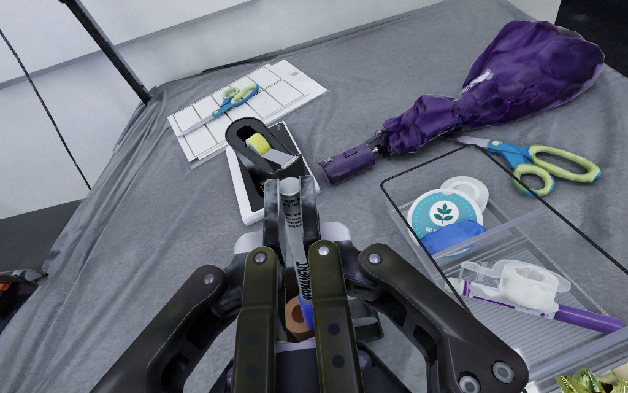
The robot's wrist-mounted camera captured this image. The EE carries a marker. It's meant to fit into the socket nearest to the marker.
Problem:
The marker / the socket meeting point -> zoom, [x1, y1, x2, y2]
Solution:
[260, 270, 360, 370]
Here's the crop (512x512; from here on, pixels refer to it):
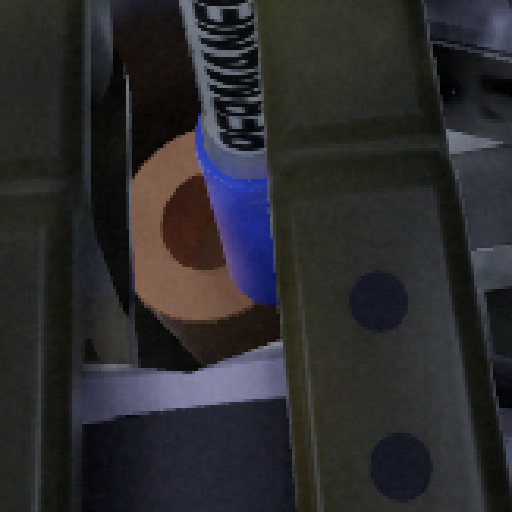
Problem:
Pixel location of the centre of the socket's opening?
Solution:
(209, 219)
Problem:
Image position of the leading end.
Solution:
(274, 259)
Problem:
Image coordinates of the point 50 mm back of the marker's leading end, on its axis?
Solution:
(250, 125)
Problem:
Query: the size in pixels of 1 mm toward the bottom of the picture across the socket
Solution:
5.7
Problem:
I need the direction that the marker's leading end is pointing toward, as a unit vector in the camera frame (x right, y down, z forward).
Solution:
[0.07, 0.68, 0.73]
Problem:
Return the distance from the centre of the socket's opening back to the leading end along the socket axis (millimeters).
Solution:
3 mm
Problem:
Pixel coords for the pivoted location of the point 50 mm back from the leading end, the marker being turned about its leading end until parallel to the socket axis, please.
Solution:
(187, 138)
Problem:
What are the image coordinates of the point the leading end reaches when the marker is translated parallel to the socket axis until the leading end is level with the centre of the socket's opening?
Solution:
(278, 265)
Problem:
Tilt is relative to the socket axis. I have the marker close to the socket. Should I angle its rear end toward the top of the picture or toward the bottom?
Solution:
Bottom
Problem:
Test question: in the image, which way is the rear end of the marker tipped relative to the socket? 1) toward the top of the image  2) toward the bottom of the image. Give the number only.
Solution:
1
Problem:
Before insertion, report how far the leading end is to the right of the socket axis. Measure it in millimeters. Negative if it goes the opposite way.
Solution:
13
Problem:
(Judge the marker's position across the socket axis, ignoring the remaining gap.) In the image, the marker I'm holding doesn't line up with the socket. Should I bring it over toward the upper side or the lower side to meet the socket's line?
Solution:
upper
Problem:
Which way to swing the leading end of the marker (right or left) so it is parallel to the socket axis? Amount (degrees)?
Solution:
right, 11°
